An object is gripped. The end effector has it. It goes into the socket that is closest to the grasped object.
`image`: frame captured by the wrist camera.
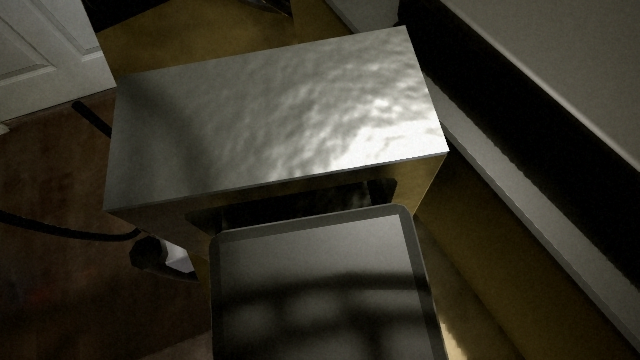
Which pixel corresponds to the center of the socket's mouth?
(296, 213)
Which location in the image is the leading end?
(310, 224)
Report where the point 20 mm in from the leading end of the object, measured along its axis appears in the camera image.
(319, 283)
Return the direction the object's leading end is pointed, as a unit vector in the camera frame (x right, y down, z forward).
[-0.15, -0.93, 0.35]
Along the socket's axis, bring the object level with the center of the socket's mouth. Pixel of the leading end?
(309, 211)
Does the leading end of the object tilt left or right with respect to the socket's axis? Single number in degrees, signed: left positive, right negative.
0
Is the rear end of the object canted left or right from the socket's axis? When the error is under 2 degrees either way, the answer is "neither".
neither
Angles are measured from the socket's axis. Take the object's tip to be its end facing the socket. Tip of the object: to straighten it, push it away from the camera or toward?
Away
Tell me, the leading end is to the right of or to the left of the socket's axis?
Right
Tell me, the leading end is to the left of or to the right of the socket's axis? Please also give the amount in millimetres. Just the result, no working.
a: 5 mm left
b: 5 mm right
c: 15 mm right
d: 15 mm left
b
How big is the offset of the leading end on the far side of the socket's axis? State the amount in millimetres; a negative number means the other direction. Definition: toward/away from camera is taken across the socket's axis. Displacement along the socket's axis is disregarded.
-1
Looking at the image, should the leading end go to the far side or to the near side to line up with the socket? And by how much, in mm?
Far side, 1 mm
